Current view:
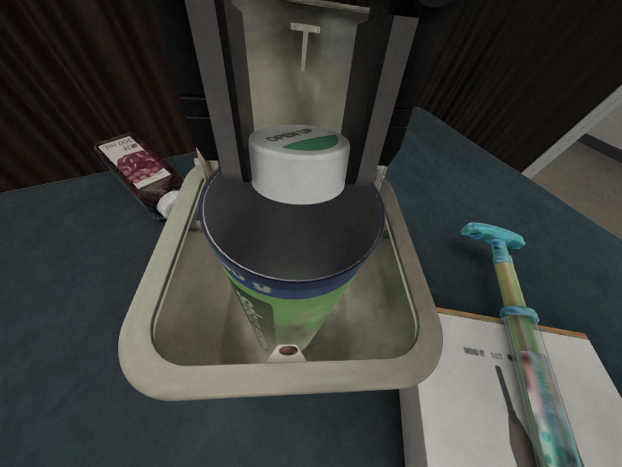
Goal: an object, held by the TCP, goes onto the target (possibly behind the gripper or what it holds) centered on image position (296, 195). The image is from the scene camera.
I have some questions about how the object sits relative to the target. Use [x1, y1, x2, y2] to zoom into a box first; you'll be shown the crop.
[130, 40, 500, 410]
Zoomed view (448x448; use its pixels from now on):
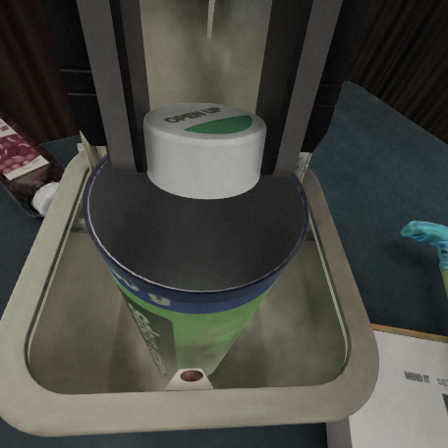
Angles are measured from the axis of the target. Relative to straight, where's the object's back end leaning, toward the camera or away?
It's leaning away from the camera.
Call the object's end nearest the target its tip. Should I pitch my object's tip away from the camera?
Yes.
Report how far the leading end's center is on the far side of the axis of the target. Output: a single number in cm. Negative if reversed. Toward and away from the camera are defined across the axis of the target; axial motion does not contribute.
-0.01
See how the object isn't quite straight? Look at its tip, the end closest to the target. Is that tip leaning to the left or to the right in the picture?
Right
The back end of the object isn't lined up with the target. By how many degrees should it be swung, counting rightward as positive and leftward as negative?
+3°
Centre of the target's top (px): (201, 188)
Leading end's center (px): (204, 170)
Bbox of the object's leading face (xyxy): [147, 148, 259, 199]
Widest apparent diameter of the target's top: 229 px
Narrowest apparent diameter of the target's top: 169 px
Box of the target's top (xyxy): [81, 123, 310, 293]
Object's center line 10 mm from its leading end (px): (205, 133)
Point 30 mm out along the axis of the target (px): (210, 87)
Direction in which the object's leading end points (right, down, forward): [-0.06, 0.77, 0.64]
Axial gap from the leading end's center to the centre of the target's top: 0.74 cm
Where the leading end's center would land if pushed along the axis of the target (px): (202, 188)
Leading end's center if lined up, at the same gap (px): (203, 169)
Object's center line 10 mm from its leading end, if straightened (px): (206, 139)
